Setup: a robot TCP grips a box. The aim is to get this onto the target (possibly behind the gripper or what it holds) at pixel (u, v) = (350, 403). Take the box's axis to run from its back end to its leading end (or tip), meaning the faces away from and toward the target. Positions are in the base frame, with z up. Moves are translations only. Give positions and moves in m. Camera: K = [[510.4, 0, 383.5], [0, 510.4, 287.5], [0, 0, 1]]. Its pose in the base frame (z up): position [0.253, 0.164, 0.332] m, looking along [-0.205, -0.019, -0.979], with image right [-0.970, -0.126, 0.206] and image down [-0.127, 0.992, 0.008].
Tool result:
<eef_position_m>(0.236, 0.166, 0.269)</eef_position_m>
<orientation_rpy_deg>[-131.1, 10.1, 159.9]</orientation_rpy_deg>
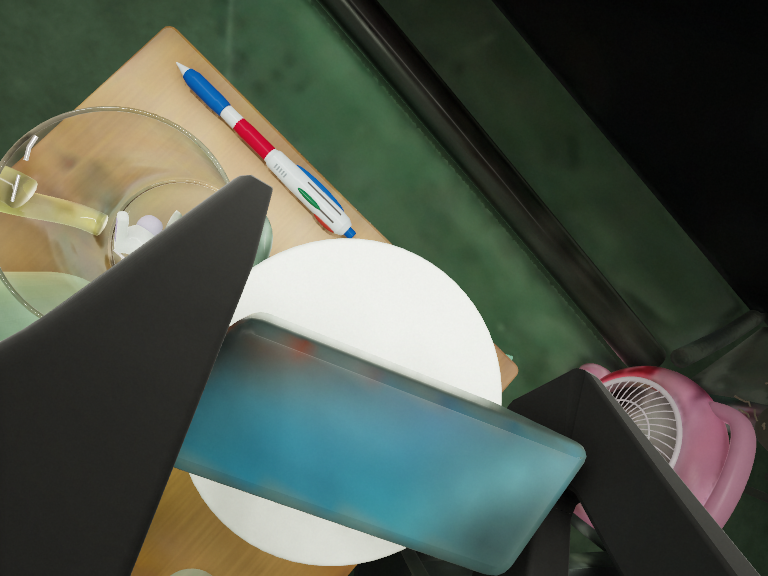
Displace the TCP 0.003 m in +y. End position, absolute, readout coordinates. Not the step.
(0.236, 0.169, 0.269)
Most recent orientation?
[-131.1, 10.1, 159.9]
